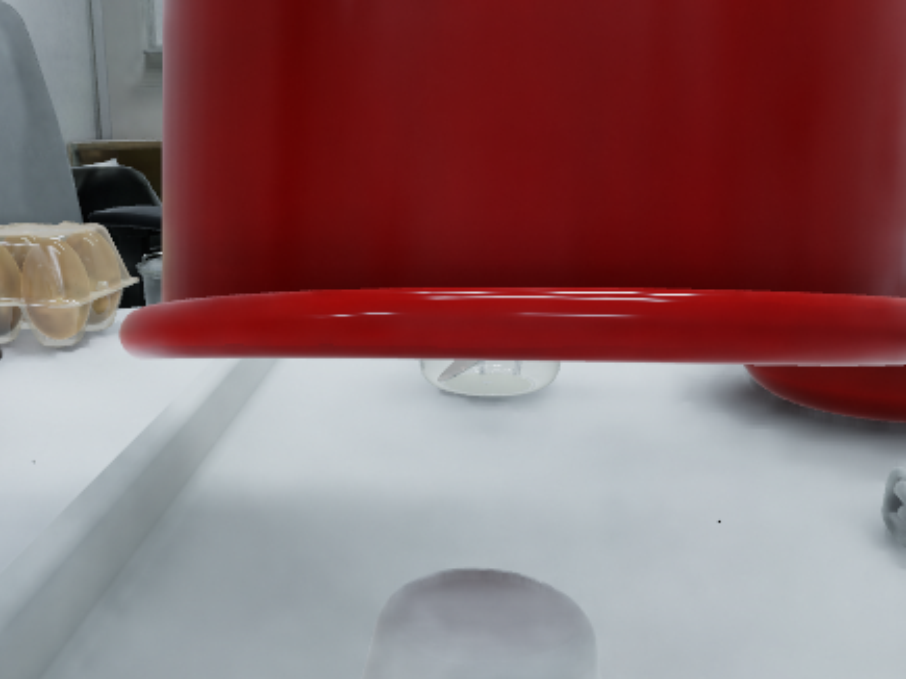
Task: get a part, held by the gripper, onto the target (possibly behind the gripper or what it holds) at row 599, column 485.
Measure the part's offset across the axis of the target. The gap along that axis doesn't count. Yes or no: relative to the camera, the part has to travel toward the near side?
Yes
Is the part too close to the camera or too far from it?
Too far
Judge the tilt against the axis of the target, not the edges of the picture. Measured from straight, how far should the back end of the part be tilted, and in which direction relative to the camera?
13°, toward the camera
